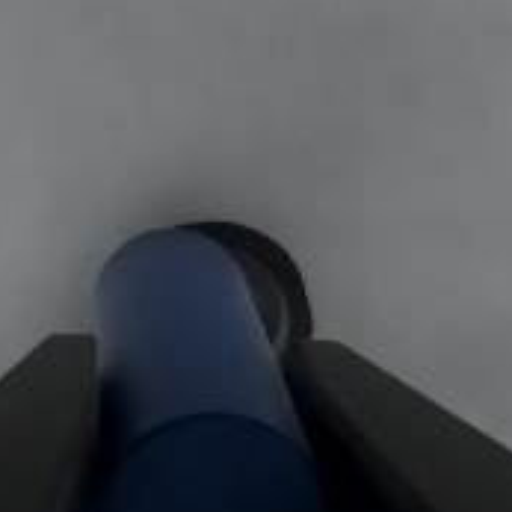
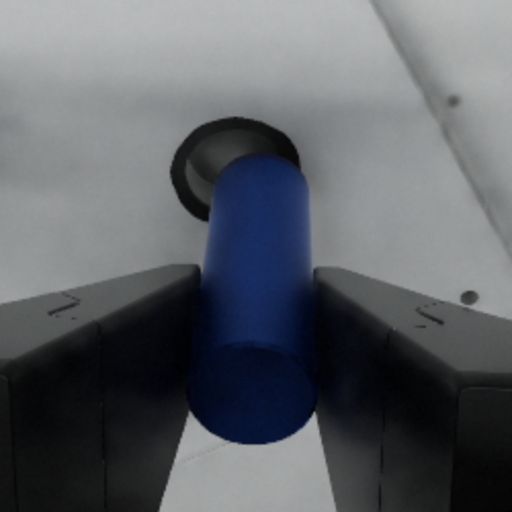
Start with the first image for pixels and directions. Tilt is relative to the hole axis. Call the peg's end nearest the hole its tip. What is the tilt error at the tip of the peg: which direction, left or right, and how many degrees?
Left, 3°
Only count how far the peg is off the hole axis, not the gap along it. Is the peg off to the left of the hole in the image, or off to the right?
It's off to the left.
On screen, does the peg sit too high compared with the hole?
Yes
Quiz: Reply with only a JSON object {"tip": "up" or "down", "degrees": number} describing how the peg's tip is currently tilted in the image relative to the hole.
{"tip": "up", "degrees": 5}
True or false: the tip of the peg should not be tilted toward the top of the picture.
True
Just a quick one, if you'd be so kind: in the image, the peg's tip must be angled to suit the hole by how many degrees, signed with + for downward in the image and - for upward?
+5°
